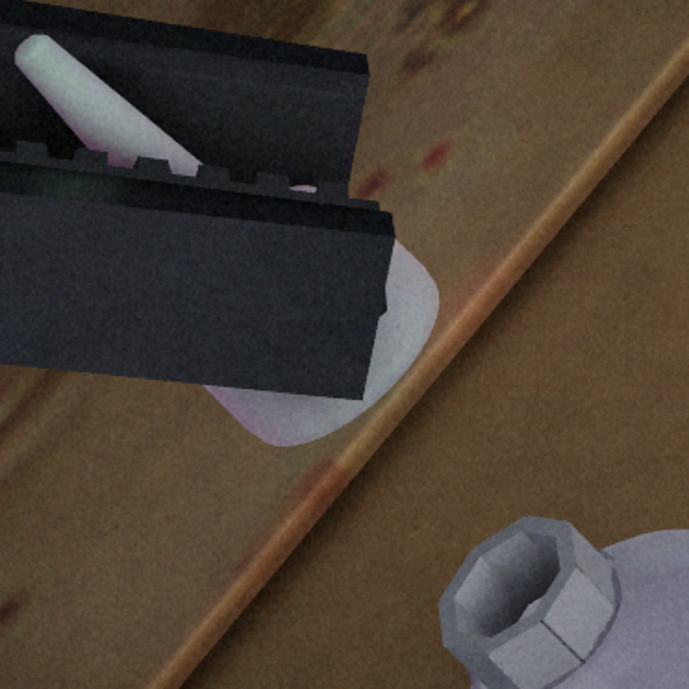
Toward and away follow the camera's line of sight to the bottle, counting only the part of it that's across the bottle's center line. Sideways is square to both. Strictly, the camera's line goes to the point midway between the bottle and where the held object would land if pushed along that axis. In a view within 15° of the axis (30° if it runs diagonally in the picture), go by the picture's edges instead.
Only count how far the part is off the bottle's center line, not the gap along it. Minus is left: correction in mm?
-3.1 mm
